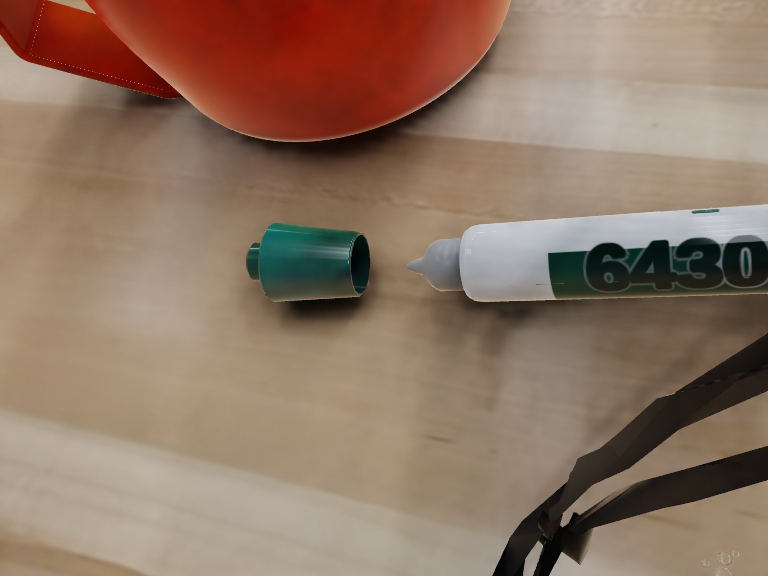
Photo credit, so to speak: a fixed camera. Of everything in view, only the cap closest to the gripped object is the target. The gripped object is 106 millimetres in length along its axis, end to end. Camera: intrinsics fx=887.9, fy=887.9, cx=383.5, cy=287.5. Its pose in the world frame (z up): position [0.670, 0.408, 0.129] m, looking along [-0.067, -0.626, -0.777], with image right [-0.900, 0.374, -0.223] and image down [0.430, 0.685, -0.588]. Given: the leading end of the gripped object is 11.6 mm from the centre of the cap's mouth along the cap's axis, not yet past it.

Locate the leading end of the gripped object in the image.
(407, 266)
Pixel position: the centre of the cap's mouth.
(360, 264)
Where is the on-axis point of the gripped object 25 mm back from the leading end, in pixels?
(513, 261)
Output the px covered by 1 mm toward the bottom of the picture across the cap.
4.2
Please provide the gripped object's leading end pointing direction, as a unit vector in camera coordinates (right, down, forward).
[-0.92, 0.04, 0.38]
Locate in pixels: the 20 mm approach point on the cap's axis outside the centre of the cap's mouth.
(443, 266)
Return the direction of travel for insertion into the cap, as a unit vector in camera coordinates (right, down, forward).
[-0.96, -0.03, 0.29]
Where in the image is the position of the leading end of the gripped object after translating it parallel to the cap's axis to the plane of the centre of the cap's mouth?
(360, 265)
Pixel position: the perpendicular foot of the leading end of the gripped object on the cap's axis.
(408, 265)
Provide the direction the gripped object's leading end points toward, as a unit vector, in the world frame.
[0.82, -0.56, -0.11]
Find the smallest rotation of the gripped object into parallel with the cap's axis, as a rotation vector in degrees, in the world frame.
[-4, -6, 0]
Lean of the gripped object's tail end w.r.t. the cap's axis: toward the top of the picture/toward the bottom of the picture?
up
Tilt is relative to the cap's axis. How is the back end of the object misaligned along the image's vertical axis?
Tilted up
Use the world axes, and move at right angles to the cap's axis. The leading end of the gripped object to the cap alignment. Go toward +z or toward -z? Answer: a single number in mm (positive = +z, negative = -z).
0.0
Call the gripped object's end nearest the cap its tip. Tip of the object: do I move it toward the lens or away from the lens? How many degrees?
Toward the lens, 5.3°
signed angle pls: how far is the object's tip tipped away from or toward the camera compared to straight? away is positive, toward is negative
+5.3°
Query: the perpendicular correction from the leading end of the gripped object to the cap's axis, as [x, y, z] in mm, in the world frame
[-0.2, -0.4, 0.0]
